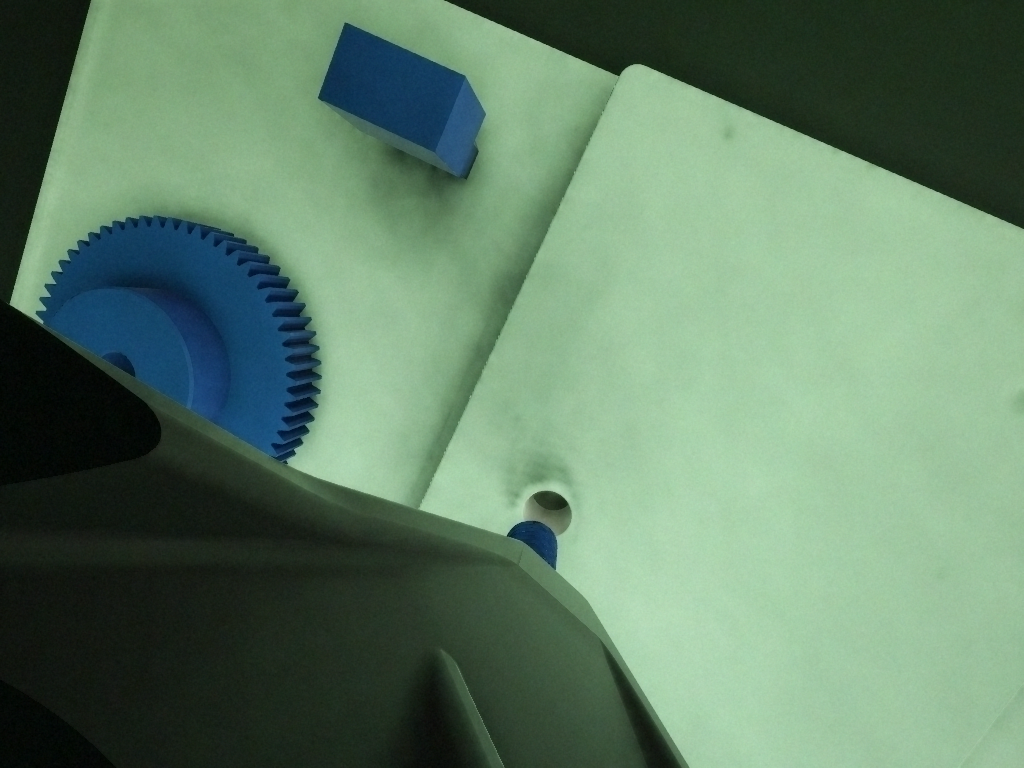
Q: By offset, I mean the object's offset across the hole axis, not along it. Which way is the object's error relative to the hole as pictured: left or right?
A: Left
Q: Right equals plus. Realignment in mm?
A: 1.3 mm
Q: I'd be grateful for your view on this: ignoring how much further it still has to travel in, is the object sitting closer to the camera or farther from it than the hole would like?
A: closer
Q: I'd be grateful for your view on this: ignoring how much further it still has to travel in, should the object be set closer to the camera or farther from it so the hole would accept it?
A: farther
